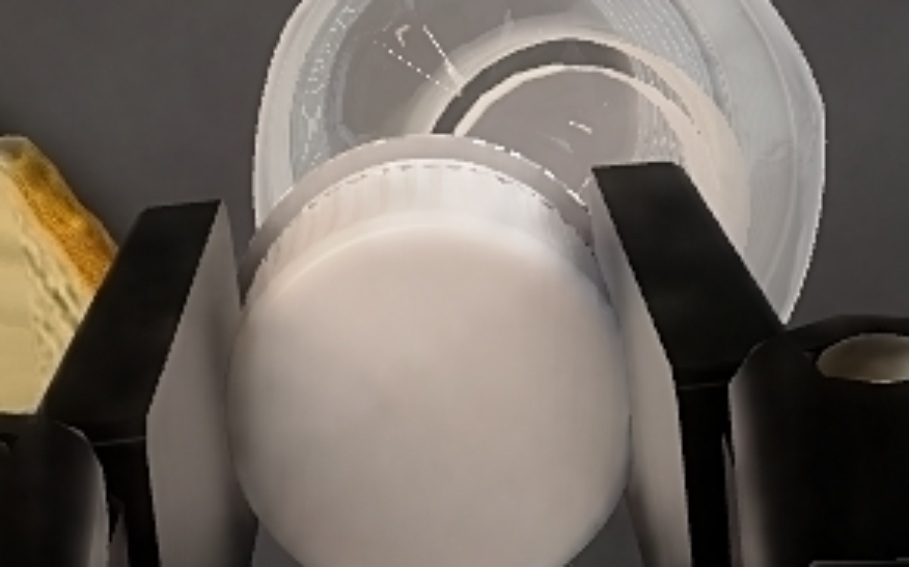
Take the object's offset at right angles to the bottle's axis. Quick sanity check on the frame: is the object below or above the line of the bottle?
Below
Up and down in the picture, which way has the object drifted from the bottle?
Down
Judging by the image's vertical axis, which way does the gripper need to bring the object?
Up
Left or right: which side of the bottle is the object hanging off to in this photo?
left
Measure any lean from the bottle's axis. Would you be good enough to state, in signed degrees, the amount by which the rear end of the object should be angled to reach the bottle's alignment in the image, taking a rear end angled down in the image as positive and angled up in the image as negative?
-11°
